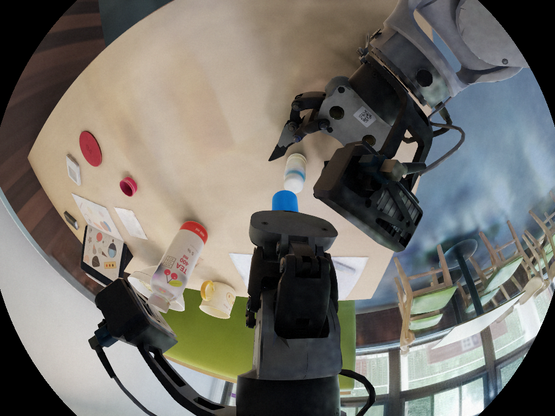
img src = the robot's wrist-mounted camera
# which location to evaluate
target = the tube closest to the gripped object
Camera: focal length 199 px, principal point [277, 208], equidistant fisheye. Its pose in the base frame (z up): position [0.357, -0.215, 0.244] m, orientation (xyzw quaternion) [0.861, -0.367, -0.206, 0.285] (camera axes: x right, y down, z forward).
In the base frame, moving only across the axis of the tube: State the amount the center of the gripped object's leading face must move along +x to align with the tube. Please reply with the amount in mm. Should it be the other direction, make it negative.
0.7

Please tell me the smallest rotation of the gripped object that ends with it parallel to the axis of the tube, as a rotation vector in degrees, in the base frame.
[-7, -4, 0]

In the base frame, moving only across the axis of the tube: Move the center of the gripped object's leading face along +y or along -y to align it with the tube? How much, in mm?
-y, 7.3 mm

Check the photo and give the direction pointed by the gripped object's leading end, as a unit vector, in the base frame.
[-0.07, 0.13, -0.99]

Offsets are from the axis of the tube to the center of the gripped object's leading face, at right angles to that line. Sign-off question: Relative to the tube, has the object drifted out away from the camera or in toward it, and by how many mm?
In toward the camera, 3.6 mm

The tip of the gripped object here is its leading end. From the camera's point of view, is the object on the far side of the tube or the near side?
The near side

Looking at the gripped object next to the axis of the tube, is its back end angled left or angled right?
Right

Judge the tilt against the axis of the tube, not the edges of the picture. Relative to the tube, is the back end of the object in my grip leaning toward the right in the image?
Yes

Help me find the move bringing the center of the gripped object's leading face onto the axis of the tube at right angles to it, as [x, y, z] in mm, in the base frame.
[0.7, -7.3, 0.0]
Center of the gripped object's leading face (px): [284, 200]
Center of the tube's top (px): [293, 186]
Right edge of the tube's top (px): [303, 187]
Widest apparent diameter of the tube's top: 20 px
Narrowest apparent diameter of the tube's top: 16 px
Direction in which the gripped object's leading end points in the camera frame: [0.00, -0.67, 0.74]
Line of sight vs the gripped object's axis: 40 deg
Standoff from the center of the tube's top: 31.8 mm
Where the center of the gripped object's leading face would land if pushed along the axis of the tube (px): [288, 182]
